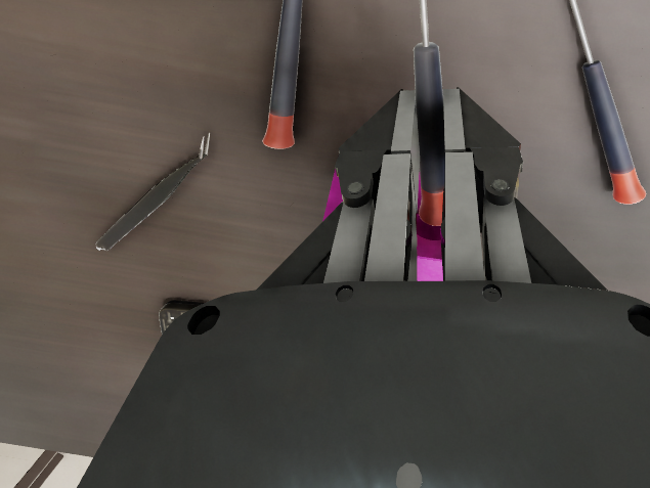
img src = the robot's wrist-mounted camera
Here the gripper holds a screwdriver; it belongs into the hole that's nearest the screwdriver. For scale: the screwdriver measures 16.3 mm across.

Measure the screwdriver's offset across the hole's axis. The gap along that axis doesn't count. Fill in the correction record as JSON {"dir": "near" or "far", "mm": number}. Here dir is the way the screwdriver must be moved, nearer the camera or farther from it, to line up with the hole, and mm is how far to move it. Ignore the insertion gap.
{"dir": "near", "mm": 7.2}
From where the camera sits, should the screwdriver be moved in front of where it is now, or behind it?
in front
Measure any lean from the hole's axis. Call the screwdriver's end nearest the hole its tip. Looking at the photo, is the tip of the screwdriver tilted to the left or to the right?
To the right.
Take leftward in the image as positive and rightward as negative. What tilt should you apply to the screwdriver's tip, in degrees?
15°
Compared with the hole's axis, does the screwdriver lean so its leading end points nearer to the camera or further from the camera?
Further
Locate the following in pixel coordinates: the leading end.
[437, 213]
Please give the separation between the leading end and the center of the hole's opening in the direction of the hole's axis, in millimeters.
3.2
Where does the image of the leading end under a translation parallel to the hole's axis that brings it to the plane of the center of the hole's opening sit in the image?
[435, 219]
